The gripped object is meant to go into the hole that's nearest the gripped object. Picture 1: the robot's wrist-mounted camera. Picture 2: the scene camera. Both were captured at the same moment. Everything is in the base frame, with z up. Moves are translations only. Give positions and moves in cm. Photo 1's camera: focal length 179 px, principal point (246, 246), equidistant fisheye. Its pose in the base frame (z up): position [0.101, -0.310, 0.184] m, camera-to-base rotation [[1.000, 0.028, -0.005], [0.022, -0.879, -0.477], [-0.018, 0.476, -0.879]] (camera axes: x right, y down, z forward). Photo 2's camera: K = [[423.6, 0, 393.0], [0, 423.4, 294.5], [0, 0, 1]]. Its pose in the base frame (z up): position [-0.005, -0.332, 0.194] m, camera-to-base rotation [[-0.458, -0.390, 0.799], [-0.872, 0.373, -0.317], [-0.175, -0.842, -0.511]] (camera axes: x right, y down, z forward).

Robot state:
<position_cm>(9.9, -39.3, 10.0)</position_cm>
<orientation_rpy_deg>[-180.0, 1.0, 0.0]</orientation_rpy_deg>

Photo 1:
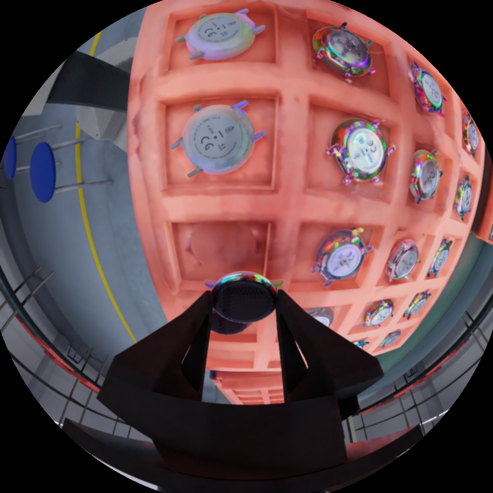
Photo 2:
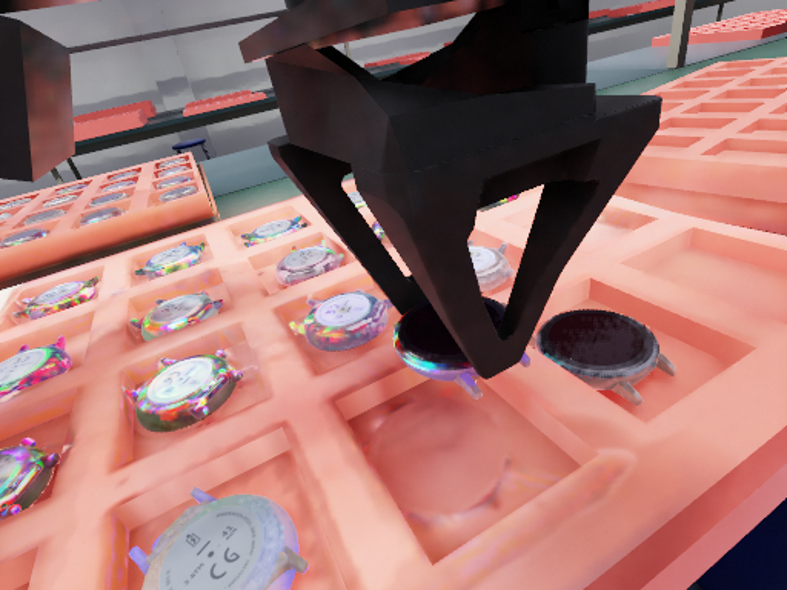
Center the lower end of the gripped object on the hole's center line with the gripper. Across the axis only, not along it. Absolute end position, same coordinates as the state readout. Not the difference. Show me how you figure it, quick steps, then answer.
Now at (9.9, -39.3, 10.0)
Move by (-1.9, 1.7, 0.0)
x: 9.9 - 1.9 = 8.0
y: -39.3 + 1.7 = -37.6
z: 10.0 + 0.0 = 10.0
=> (8.0, -37.6, 10.0)
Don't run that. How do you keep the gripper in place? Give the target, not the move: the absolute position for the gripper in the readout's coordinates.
(9.9, -39.3, 10.0)
